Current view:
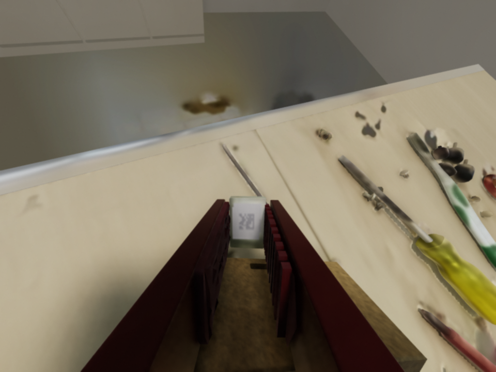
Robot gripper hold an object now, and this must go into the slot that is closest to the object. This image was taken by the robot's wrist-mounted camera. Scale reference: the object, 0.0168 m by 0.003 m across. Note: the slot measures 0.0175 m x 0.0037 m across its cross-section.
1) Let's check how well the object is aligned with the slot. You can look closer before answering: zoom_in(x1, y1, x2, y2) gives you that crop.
zoom_in(210, 190, 330, 310)
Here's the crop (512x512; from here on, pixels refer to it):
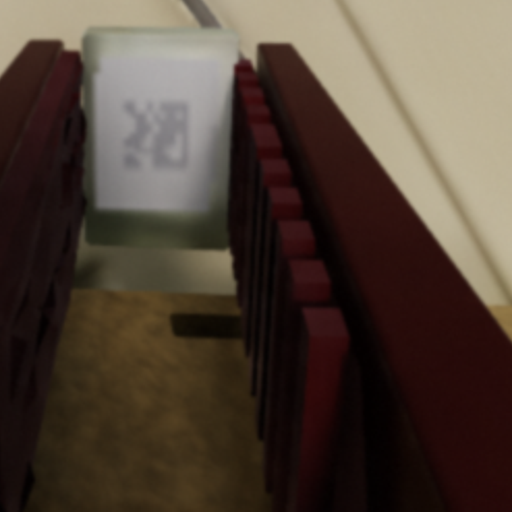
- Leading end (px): (157, 243)
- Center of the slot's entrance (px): (245, 327)
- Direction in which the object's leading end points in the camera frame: [-0.02, 0.97, 0.22]
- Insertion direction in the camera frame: [-0.15, 0.96, 0.24]
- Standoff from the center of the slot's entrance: 7.7 mm
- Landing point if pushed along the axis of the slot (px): (147, 299)
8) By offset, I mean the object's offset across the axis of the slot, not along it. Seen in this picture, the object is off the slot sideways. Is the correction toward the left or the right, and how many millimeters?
Toward the right, 11.7 mm
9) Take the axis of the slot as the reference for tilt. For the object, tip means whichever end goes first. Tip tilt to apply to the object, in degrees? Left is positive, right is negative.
+8°
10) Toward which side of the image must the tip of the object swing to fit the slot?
Left
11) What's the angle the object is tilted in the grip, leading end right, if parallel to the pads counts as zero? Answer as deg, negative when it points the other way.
0
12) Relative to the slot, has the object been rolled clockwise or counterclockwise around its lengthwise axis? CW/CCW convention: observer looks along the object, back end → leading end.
Clockwise
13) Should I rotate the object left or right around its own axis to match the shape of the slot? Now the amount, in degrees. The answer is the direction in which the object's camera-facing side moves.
9 degrees right
